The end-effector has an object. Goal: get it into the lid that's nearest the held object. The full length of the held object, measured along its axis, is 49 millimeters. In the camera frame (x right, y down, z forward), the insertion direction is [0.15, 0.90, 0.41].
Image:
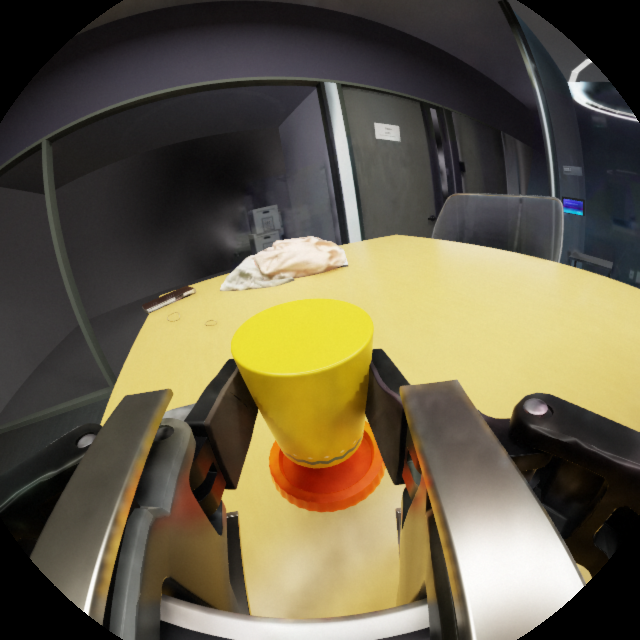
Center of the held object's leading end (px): [320, 432]
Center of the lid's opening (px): [325, 451]
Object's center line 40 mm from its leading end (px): [304, 352]
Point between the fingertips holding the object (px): [308, 380]
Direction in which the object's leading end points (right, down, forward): [0.12, 0.88, 0.47]
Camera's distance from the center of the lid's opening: 11.0 cm
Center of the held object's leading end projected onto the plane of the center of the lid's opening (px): [323, 443]
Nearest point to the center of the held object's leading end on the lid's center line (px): [322, 440]
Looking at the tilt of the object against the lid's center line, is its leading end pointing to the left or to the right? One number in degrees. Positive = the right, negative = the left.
-1
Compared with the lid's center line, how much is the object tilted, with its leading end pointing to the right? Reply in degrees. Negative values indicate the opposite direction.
-1
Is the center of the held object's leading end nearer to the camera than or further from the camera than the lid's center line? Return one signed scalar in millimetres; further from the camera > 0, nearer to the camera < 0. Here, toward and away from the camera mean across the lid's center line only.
4.6
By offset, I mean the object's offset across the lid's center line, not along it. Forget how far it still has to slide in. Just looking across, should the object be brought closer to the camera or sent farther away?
closer
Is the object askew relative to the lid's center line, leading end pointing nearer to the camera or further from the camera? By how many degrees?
Further, 4°
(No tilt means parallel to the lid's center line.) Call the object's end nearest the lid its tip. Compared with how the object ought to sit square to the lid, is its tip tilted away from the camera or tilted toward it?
Away from the camera
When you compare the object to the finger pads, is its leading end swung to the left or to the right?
Right
